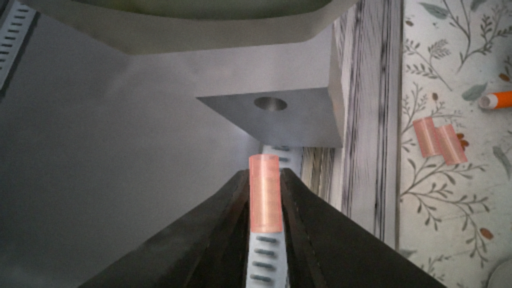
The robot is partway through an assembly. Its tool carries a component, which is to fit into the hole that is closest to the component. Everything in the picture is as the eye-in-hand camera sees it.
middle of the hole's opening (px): (270, 104)
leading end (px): (263, 157)
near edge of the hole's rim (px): (271, 97)
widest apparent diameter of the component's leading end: 29 px
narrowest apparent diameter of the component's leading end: 7 px
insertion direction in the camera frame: [0.13, -0.97, 0.22]
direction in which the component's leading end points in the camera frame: [-0.02, -0.96, 0.28]
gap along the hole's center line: 30 mm
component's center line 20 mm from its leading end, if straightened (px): (258, 197)
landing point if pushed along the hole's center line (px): (270, 102)

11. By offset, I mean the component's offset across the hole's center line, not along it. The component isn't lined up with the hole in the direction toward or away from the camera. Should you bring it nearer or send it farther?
Farther

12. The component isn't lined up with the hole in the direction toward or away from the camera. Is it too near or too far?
Too near

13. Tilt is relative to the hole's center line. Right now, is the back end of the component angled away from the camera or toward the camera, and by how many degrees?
Toward the camera, 4 degrees

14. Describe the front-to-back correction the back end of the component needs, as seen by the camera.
Leaning away from the camera

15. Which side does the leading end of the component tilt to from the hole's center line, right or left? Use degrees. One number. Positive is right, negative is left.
-9

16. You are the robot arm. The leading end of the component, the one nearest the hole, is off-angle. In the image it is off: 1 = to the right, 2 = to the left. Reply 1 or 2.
2
